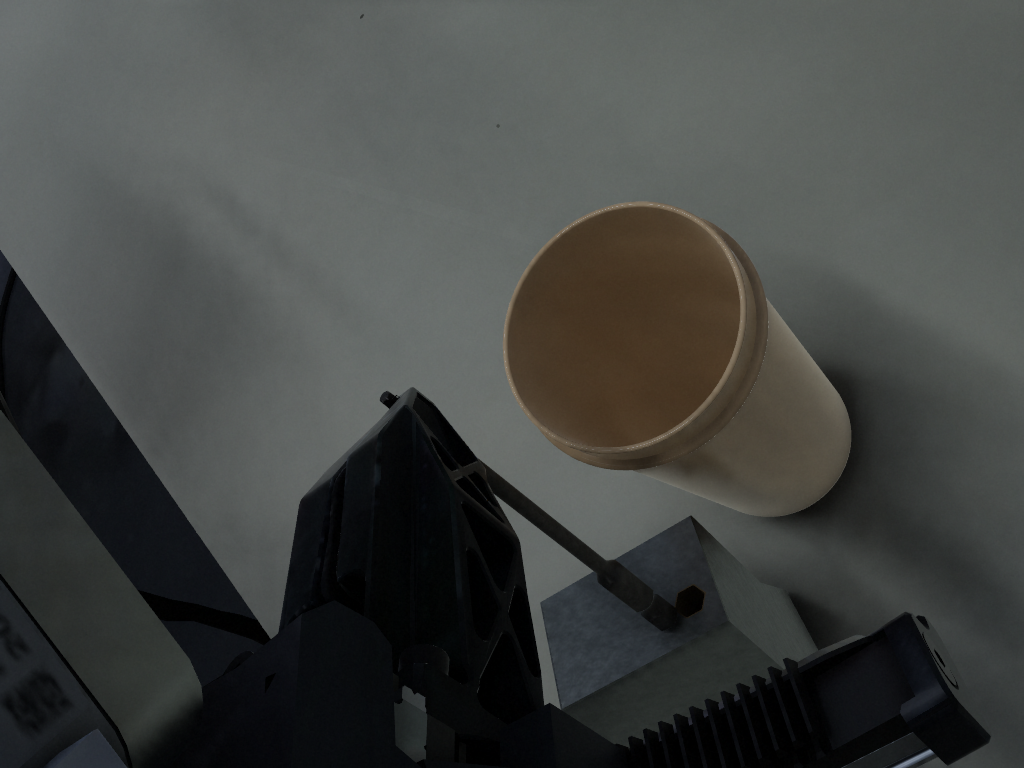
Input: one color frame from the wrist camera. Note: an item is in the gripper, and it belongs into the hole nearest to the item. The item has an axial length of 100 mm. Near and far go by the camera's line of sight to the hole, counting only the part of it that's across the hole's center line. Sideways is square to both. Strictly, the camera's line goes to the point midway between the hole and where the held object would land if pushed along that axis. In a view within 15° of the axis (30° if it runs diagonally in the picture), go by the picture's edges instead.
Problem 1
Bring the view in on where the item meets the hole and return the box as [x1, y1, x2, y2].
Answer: [590, 520, 750, 680]
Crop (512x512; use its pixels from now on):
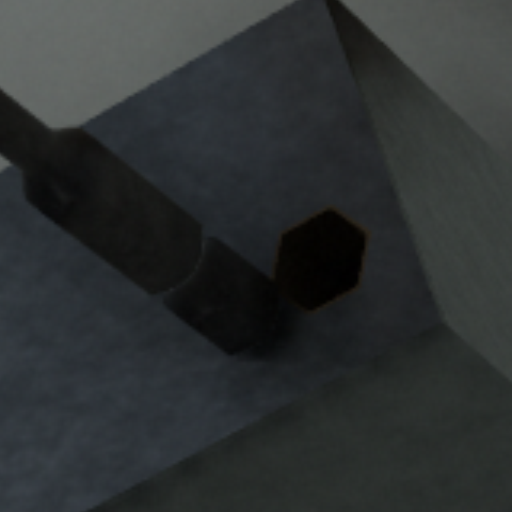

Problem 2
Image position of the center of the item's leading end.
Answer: x=246, y=315

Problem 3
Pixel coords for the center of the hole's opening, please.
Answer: x=319, y=259

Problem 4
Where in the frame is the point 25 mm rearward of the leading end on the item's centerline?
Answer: x=65, y=173

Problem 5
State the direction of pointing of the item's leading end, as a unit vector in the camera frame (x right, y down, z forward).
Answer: [0.59, 0.53, 0.60]

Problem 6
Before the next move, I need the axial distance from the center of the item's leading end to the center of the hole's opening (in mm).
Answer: 1 mm

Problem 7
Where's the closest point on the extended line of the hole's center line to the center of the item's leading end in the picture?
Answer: x=313, y=254

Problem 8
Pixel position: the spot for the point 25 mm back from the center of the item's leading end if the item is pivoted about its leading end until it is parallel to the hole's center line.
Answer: x=62, y=164

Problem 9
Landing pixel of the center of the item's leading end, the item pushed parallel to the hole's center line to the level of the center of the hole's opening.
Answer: x=252, y=320

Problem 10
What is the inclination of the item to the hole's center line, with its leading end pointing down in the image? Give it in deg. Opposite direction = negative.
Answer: -1

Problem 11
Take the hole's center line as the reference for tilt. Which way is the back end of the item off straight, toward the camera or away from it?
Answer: Toward the camera, by 2°.

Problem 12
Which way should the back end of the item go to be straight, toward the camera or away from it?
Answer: Away from the camera, by 2°.

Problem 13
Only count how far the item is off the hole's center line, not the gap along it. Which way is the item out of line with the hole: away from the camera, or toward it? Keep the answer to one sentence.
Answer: It is out of line away from the camera.

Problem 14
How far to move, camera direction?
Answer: 1 mm toward the camera.
